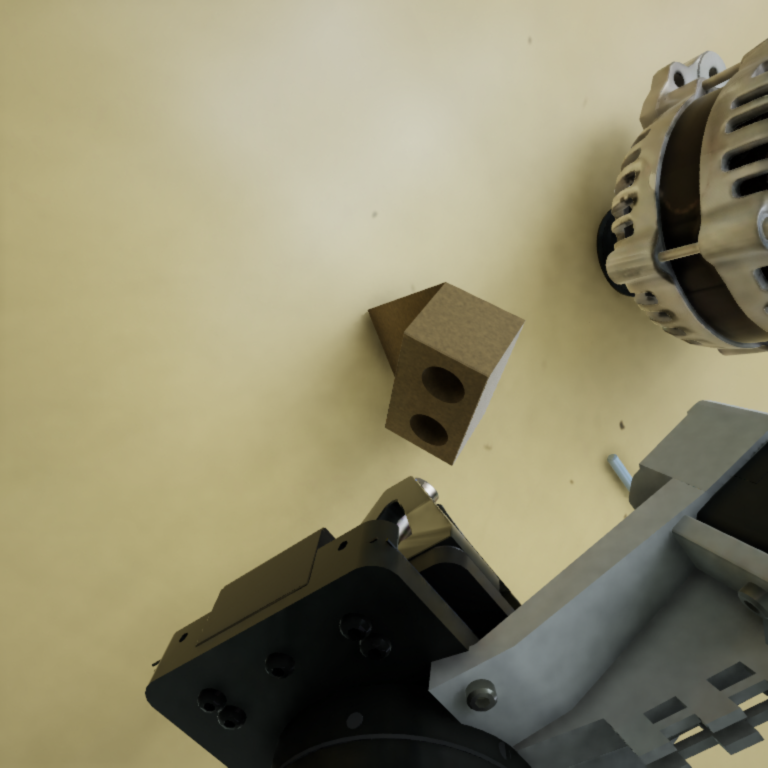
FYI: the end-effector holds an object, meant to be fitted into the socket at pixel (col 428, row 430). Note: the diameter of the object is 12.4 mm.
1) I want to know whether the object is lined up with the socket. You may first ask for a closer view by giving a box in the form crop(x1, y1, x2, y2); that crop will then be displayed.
crop(360, 400, 520, 560)
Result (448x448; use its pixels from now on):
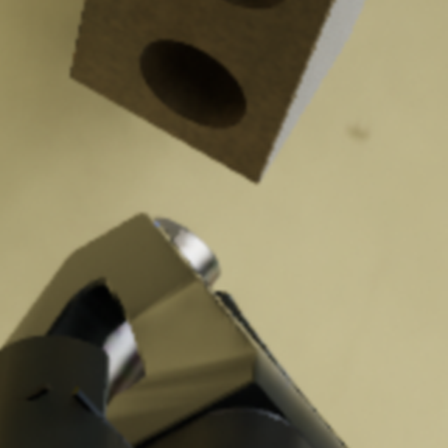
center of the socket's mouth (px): [192, 84]
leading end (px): [185, 245]
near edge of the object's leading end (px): [194, 232]
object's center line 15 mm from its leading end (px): [120, 330]
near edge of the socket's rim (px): [210, 55]
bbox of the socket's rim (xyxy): [139, 40, 246, 128]
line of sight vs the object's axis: 69°

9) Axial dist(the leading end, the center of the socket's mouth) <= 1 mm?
no
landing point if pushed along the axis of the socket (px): [248, 145]
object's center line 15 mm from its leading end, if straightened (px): [130, 331]

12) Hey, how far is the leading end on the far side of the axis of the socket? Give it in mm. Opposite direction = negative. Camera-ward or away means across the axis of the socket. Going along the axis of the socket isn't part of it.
5.1

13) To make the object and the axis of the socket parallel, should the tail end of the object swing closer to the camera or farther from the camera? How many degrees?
closer, 8°

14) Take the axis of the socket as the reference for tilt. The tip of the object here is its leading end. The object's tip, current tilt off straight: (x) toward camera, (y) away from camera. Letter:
x
